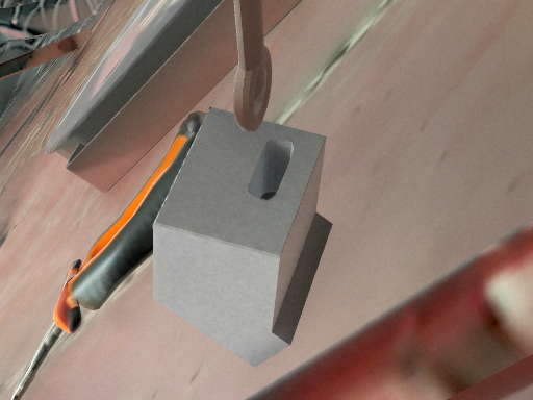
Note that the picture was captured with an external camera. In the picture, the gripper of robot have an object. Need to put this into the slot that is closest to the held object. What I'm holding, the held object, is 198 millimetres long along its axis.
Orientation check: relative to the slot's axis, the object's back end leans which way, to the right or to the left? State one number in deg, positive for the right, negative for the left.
-6

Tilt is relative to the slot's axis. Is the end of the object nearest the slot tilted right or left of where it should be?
right

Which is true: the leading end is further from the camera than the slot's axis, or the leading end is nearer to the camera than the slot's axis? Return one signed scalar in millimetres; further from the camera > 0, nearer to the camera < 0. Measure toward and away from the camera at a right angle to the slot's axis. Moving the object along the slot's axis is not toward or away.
3.3

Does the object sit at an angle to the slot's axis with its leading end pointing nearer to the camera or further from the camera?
nearer
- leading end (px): (255, 124)
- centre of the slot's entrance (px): (271, 167)
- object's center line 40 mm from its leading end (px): (248, 24)
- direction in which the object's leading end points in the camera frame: [0.04, 0.72, 0.70]
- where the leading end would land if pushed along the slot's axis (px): (252, 159)
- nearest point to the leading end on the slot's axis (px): (274, 133)
